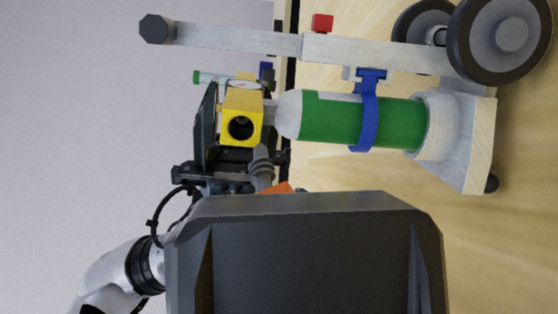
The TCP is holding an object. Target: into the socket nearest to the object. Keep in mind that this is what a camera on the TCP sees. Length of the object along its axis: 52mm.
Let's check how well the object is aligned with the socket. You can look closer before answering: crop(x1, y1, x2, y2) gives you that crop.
crop(210, 90, 310, 190)
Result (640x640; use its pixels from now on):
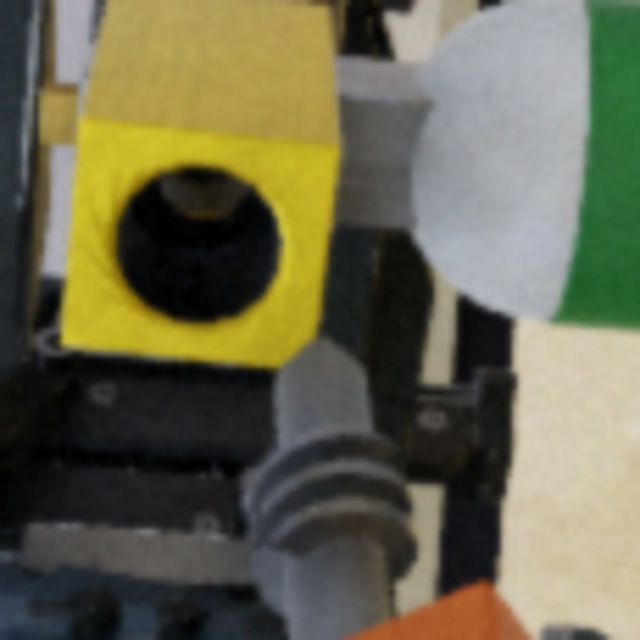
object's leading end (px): (318, 349)
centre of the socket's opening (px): (197, 247)
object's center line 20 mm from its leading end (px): (331, 522)
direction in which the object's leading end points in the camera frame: [-0.08, -0.64, 0.76]
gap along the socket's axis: 2.9 mm
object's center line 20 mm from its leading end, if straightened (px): (326, 460)
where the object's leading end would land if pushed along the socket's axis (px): (317, 334)
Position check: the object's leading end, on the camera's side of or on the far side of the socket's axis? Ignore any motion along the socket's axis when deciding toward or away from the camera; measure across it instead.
far side
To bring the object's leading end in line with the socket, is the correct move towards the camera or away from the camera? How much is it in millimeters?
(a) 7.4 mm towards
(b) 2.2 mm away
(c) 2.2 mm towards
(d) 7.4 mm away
a
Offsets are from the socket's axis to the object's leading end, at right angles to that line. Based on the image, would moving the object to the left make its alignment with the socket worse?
No
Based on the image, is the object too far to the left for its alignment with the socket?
No
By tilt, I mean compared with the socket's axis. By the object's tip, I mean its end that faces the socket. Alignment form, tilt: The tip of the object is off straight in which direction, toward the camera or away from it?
The tip is off straight by 15° toward the camera.
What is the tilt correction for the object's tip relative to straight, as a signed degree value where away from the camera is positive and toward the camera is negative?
+15°
